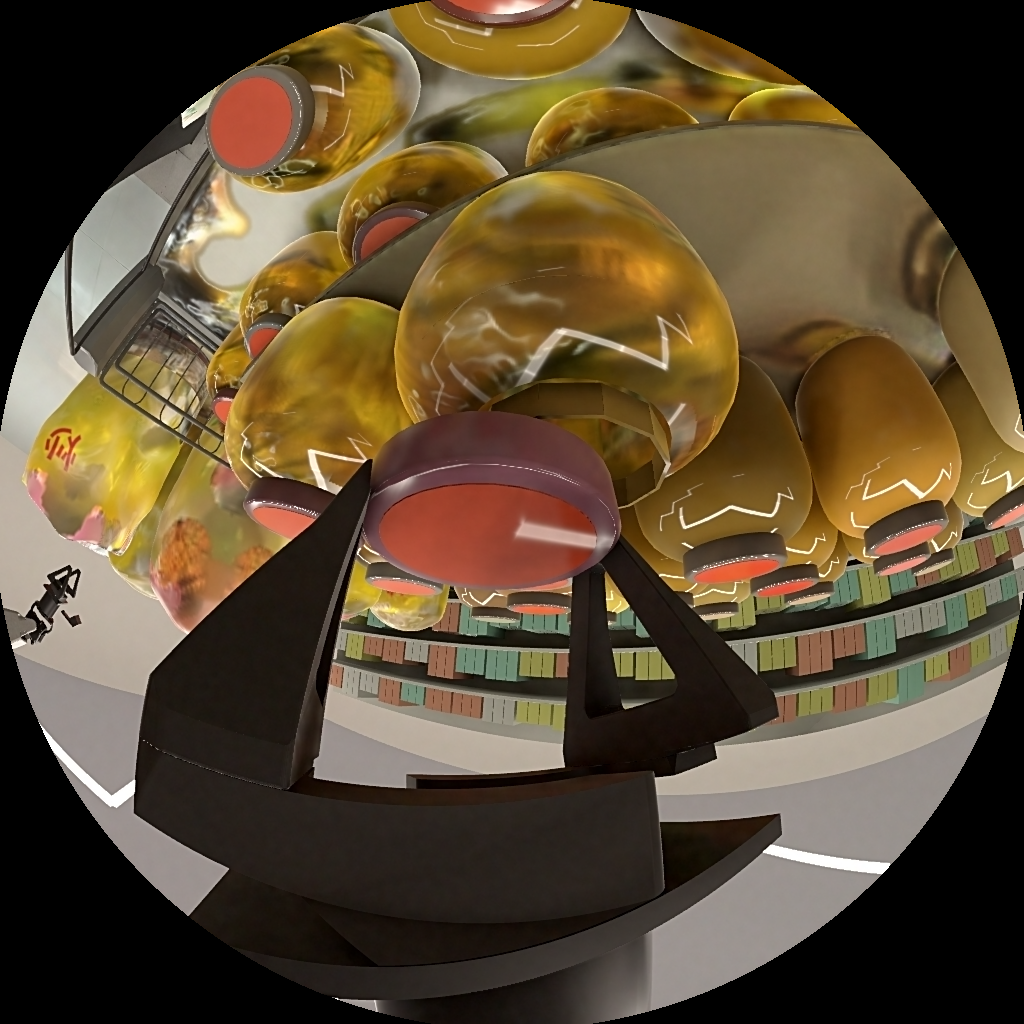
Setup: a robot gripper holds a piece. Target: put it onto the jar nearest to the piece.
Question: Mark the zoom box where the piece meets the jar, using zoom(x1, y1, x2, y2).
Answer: zoom(160, 200, 700, 740)
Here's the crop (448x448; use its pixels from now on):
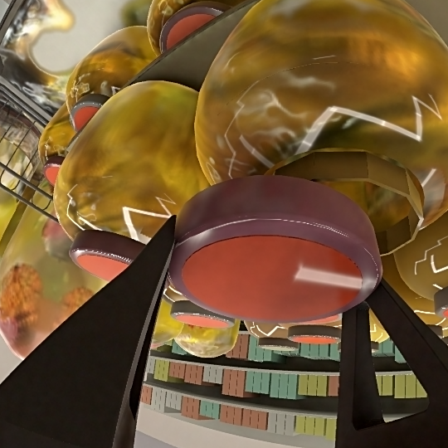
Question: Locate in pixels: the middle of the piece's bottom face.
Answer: (273, 251)
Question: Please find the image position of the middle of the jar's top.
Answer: (341, 229)
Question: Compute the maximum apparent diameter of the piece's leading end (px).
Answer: 203 px
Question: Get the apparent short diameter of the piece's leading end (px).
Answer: 119 px
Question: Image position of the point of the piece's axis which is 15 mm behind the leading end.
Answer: (271, 289)
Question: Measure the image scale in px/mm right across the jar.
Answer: 2.6
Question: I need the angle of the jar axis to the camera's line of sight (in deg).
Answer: 60 degrees
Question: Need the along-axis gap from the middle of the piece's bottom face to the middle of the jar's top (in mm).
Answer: 11.6 mm
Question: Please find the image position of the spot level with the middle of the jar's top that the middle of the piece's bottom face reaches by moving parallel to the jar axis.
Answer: (276, 223)
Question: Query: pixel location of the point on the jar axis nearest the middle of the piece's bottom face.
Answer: (341, 257)
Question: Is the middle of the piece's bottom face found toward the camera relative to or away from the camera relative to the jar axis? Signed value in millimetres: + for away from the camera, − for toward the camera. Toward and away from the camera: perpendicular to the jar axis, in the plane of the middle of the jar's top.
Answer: -2.1
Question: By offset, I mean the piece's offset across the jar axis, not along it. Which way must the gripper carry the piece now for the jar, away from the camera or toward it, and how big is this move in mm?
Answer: Away from the camera, 2.1 mm.
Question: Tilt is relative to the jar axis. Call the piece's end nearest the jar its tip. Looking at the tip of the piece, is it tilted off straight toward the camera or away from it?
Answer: Away
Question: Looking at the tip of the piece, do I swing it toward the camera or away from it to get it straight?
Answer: Toward
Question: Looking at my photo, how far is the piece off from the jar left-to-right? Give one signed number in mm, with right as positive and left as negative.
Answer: -24.5 mm
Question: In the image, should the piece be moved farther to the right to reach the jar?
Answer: Yes
